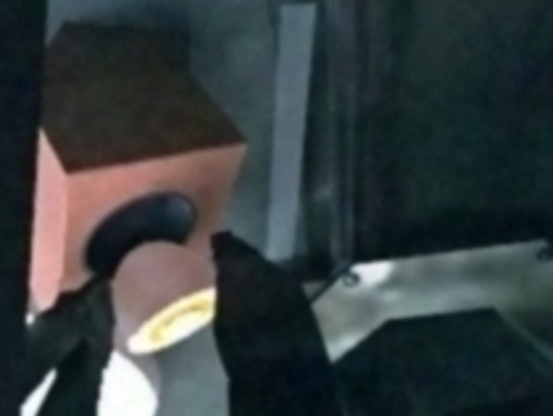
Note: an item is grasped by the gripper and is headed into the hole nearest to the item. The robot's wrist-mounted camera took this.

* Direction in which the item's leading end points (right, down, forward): [-0.48, -0.79, 0.37]
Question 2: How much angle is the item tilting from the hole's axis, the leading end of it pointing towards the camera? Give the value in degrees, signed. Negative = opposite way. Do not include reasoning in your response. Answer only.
9
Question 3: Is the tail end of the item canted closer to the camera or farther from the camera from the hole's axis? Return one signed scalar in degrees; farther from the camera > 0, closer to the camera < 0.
9
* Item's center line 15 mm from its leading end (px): [159, 286]
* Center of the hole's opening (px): [140, 239]
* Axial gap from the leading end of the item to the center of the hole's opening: 1 mm
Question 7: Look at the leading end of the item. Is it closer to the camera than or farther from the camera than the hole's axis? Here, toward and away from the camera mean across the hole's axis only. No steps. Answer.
Farther
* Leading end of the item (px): [138, 251]
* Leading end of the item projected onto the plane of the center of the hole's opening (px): [137, 249]
